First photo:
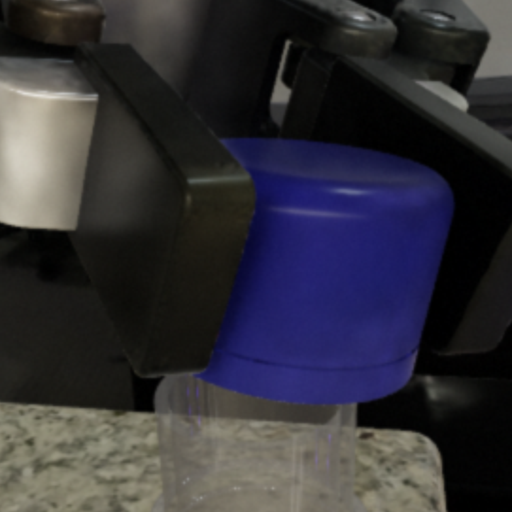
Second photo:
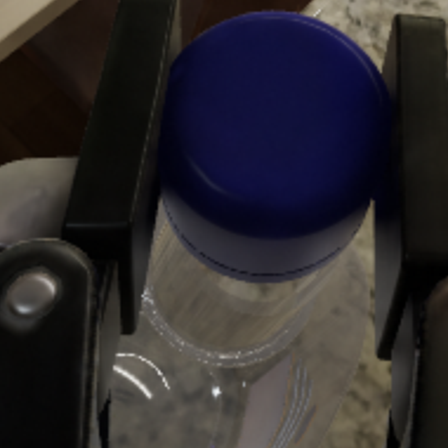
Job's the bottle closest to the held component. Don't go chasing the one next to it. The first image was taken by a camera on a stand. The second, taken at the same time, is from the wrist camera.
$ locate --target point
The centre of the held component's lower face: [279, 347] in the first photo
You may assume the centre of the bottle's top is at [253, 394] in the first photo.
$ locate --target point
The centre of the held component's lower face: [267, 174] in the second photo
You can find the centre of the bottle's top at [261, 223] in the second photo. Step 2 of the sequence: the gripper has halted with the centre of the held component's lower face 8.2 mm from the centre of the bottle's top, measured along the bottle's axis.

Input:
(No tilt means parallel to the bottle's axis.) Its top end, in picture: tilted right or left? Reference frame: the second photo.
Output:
left
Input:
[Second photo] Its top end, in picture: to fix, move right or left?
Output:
right
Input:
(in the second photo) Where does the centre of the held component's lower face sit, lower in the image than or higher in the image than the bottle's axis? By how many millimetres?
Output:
4 mm higher
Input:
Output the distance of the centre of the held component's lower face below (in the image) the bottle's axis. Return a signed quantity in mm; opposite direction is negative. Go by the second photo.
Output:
-4
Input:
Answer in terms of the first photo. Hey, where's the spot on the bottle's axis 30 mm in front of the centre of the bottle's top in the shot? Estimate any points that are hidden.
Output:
[248, 158]
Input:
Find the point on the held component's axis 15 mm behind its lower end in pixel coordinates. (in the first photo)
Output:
[300, 223]
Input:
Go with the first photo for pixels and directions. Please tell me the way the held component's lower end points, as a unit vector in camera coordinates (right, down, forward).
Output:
[-0.07, 0.91, 0.41]
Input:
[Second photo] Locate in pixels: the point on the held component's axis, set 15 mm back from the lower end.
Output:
[273, 130]
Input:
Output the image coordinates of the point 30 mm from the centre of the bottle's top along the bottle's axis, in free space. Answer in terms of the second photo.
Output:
[317, 143]
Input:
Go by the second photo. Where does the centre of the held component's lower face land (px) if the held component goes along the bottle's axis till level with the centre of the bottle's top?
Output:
[254, 194]
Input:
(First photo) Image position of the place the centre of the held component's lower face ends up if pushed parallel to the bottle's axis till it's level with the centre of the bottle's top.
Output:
[279, 406]
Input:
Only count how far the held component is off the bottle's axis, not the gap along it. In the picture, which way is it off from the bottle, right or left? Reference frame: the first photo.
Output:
right
